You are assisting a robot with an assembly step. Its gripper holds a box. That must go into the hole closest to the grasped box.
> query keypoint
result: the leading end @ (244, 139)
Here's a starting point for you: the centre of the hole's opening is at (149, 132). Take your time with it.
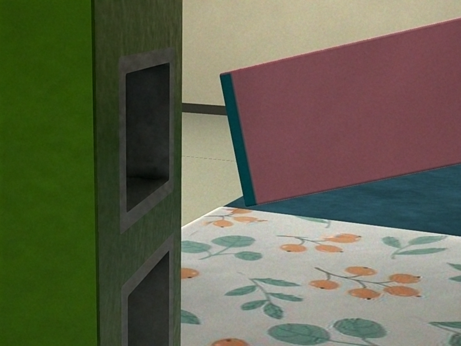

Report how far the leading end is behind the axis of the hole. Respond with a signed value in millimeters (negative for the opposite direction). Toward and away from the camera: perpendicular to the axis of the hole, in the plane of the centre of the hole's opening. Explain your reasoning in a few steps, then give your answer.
Leading end at (244, 139), hole at (149, 132)
Gap along the axis ≈ 32.0 mm
Pushed straight in, it lands at (157, 135)
Its miss has a component of 7.7 px away from the viewer
Scale that way ≈ 0.79 px/mm
Offset = 7.7 / 0.79 = 9.7 mm
Final answer: 9.7
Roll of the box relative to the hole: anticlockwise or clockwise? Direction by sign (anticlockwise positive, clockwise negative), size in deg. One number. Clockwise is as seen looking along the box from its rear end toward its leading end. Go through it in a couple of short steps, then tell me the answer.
Across its leading end, its midline runs from (231, 78) to (256, 200)
Matched to the hole, that would run from (229, 78) to (258, 199)
So it's rolled about 8° clockwise
Final answer: -8
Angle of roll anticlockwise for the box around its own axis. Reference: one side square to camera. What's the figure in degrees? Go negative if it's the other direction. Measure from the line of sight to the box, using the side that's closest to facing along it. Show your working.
Across its leading end, its midline runs from (231, 78) to (256, 200)
Square to the camera, that would run from (230, 77) to (257, 200)
So it's rolled about 1° clockwise
Final answer: -1
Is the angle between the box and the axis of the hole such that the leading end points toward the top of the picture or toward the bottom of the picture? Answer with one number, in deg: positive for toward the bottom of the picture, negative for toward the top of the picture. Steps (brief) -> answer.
Leading end at (244, 139)
50 mm back along its center line: (384, 109)
If it were straight, that would be at (387, 146)
The difference has a component of 37.4 px toward the top of the picture
At about 2.92 px/mm, that's 37.4 / 2.92 = 12.8 mm
Its rear end leans asin(12.8 / 50) = 15° that way, so its leading end points toward the bottom of the picture
Final answer: 15
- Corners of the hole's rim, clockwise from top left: (125, 72), (169, 62), (169, 179), (126, 213)
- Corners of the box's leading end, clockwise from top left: (216, 72), (243, 82), (267, 195), (244, 207)
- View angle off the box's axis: 80 deg
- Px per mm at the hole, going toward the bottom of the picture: 2.9
